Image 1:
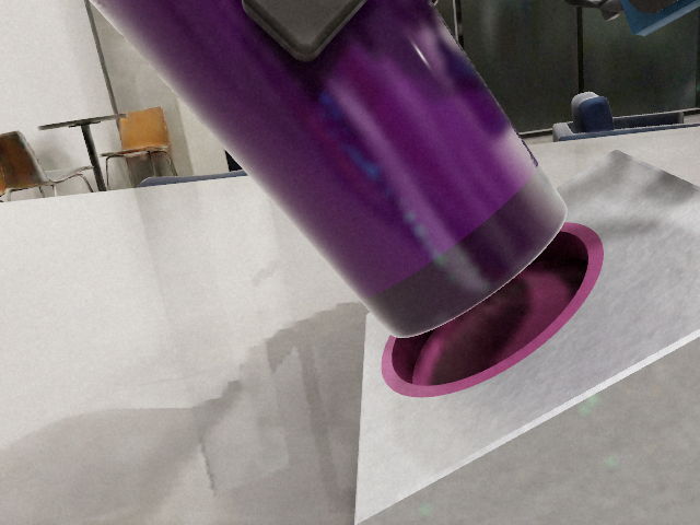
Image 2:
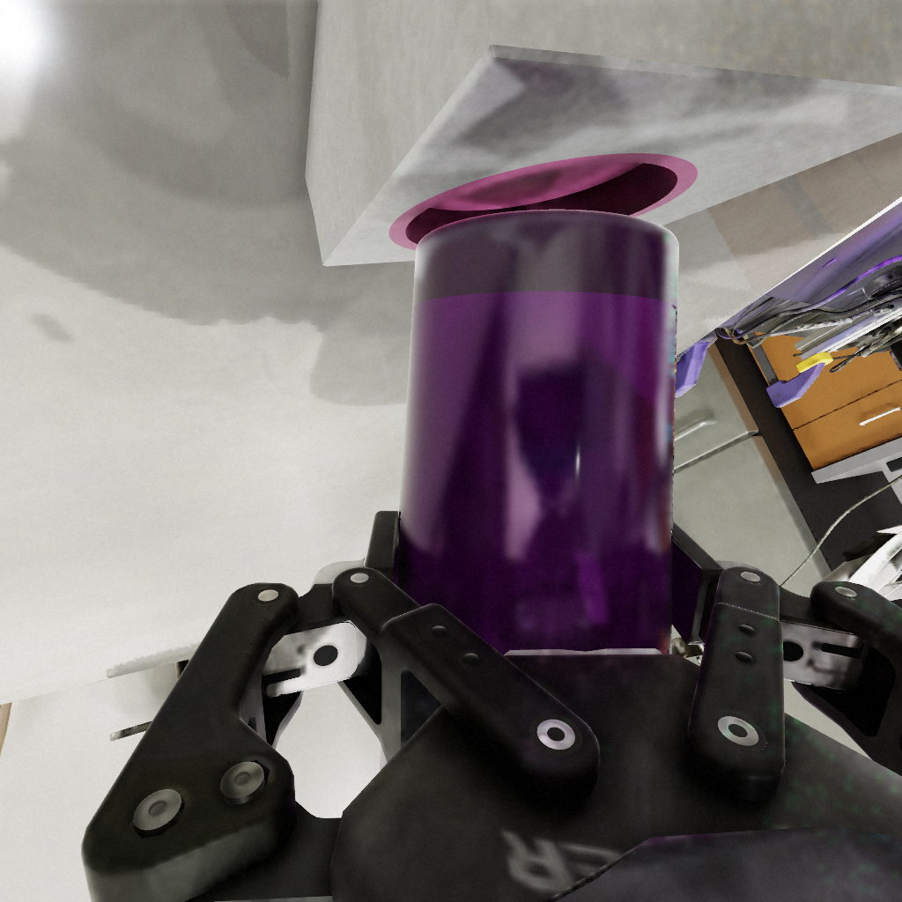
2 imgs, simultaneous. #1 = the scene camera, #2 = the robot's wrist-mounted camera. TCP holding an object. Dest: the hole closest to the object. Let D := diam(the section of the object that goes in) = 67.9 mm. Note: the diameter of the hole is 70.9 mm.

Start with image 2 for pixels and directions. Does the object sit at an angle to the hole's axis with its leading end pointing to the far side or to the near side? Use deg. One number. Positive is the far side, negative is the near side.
4
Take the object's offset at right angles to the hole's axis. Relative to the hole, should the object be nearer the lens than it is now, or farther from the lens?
Farther
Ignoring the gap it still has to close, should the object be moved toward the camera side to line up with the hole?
No
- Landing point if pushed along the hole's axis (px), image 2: (538, 210)
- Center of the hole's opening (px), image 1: (481, 302)
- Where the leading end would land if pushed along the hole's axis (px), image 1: (491, 293)
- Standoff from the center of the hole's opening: 9.2 mm
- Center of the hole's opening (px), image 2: (535, 215)
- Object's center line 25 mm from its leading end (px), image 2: (538, 343)
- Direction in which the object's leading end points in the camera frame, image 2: [0.03, -0.99, -0.13]
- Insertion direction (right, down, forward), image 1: [0.61, 0.75, 0.26]
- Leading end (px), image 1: (475, 272)
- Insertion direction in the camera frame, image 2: [-0.14, -0.98, -0.16]
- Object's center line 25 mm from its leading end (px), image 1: (427, 209)
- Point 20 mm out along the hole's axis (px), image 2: (543, 291)
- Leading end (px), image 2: (542, 247)
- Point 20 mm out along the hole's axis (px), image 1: (446, 255)
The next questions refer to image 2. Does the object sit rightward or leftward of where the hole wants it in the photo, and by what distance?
Rightward, 1.0 mm
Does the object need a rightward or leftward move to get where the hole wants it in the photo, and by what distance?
Leftward, 1.0 mm
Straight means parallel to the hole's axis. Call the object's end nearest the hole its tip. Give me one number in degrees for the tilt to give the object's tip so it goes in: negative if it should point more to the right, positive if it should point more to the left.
+9°
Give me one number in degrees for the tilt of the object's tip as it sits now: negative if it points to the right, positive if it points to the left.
-9°
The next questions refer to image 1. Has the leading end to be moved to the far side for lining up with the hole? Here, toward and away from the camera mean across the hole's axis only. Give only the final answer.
No
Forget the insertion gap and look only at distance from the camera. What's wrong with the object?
Too far from the camera.
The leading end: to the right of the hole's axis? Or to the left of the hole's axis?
Right
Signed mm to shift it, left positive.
4.2 mm
